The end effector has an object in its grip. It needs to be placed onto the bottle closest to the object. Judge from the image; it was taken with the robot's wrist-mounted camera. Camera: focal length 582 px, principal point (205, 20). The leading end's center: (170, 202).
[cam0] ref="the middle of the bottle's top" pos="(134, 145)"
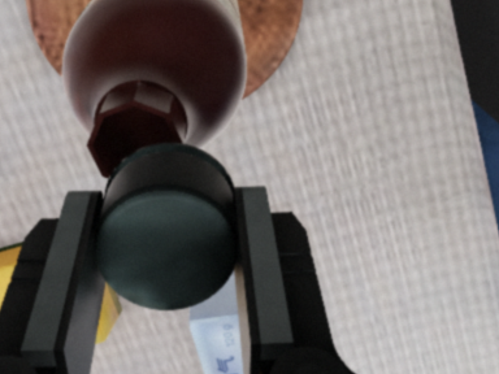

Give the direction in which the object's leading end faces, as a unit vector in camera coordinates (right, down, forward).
[-0.01, -0.27, 0.96]
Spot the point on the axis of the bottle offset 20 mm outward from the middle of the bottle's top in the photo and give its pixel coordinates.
(123, 188)
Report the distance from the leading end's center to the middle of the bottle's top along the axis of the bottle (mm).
14.3
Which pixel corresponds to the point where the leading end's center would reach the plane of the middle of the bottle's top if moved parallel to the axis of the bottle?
(174, 170)
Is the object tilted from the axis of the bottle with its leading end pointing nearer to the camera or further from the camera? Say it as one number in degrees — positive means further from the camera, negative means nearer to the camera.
-1
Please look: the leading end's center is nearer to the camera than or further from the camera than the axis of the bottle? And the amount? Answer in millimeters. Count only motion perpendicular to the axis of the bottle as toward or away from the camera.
4.8 mm further
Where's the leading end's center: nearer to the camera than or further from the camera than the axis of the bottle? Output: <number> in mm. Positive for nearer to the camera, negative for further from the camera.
-4.8
